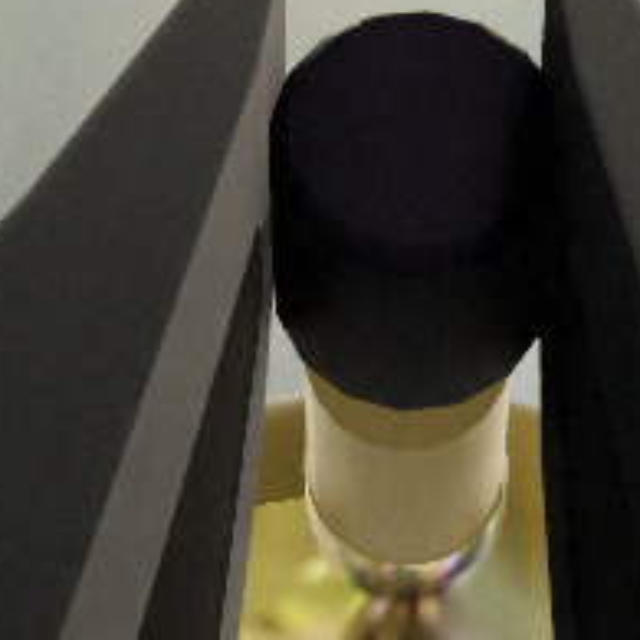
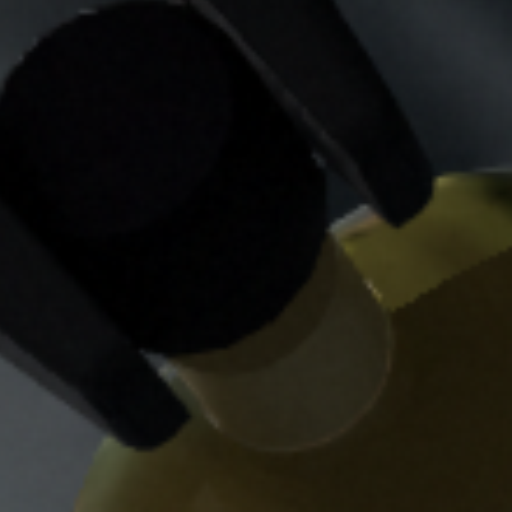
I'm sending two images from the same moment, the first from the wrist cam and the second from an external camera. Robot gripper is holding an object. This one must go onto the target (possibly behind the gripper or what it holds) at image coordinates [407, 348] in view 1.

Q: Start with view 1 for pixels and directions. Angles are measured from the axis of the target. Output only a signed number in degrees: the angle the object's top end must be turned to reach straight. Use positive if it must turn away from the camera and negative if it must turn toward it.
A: 3
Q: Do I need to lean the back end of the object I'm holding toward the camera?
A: No.
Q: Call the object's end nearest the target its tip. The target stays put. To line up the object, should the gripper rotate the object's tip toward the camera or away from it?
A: Rotate the tip 3° toward the camera.
